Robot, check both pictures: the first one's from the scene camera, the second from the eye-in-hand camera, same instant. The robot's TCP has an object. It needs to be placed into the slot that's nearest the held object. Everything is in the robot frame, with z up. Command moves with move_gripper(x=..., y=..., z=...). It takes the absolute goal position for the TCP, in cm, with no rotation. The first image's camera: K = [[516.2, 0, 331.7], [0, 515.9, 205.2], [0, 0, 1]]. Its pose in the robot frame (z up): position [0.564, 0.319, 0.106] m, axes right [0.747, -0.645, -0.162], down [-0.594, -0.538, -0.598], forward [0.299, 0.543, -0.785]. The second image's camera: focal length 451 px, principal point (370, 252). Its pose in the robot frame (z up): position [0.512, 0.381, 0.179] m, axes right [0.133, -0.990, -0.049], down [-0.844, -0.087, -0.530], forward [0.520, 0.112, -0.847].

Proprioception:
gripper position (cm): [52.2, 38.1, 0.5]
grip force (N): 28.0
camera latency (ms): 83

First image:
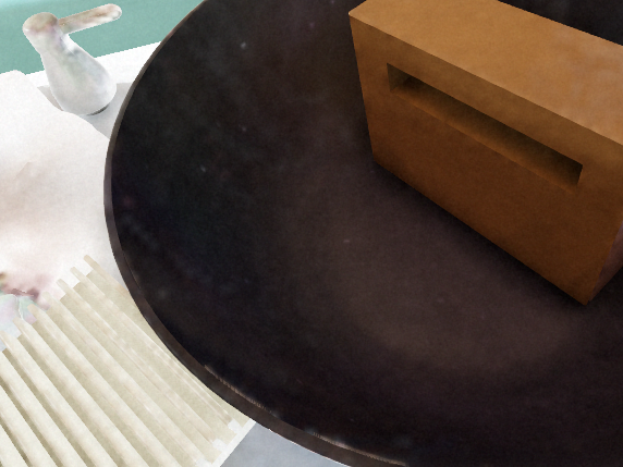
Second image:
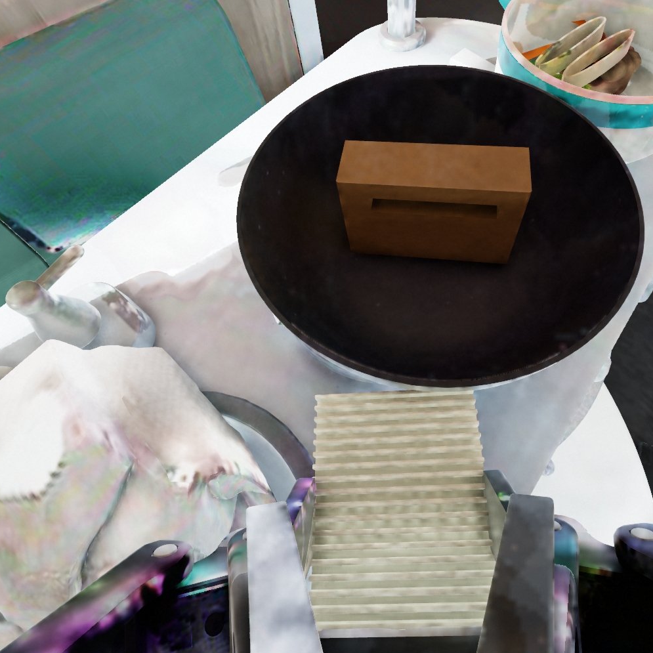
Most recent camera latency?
83 ms
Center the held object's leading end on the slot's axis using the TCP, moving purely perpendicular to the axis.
move_gripper(x=52.2, y=37.2, z=0.5)
